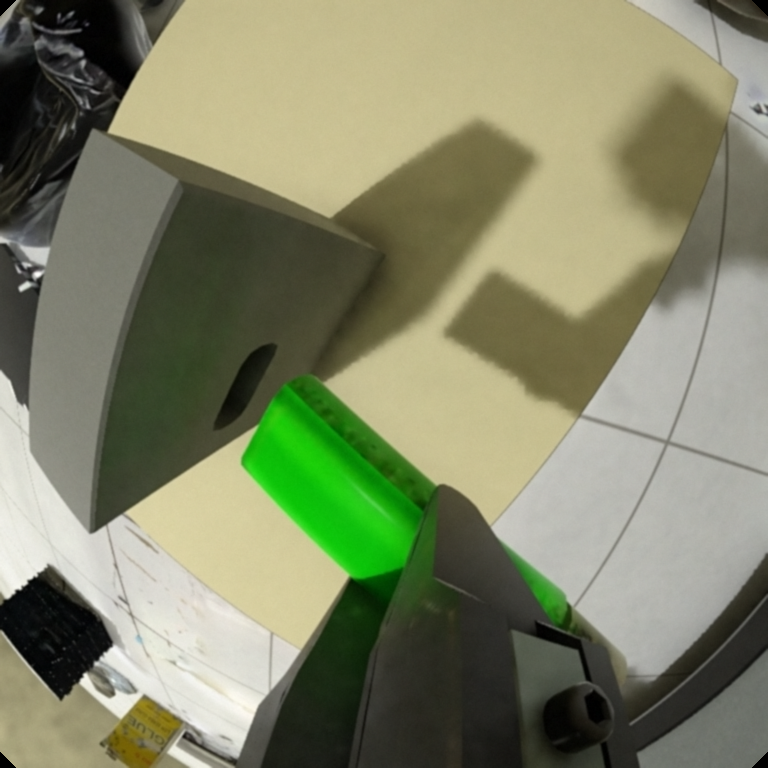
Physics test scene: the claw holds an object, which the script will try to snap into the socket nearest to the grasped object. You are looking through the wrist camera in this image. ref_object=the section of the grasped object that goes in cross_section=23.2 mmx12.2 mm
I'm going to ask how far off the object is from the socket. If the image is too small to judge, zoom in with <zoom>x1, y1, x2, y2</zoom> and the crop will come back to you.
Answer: <zoom>100, 230, 490, 620</zoom>
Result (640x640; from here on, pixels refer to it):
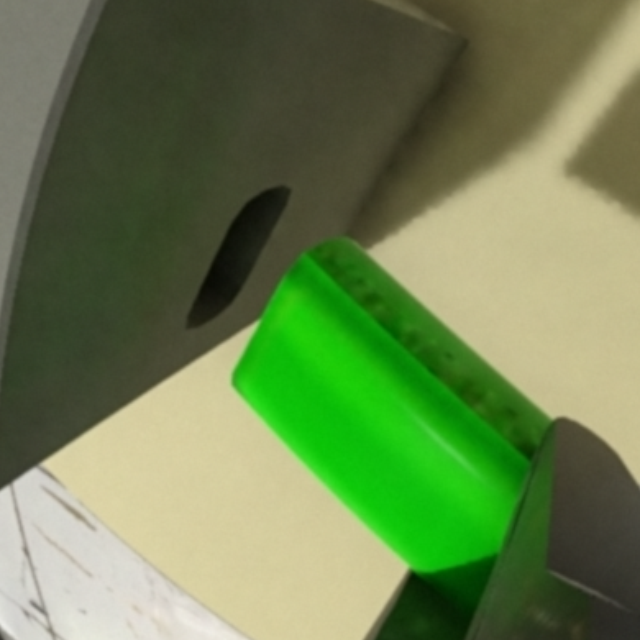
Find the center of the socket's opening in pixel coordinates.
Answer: (237, 259)
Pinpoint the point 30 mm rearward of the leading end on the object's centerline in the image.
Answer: (482, 497)
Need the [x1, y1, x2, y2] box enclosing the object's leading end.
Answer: [230, 237, 354, 385]
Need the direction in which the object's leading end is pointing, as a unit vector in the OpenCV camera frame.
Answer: [-0.74, -0.64, 0.22]
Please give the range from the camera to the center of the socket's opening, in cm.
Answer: 8.8 cm
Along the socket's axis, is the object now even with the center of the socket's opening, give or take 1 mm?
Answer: no
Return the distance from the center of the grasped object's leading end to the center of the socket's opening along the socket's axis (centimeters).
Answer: 1.42 cm
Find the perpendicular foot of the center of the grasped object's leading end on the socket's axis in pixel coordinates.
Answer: (311, 321)
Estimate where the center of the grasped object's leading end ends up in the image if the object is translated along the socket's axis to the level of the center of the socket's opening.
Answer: (204, 242)
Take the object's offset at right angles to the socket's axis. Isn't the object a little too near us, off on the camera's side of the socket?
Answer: Yes
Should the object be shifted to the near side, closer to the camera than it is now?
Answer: No
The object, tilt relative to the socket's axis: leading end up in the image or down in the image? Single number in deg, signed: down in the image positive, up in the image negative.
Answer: -6
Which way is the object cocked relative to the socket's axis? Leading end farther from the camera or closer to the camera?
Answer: farther
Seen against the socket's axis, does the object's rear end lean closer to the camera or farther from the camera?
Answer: closer
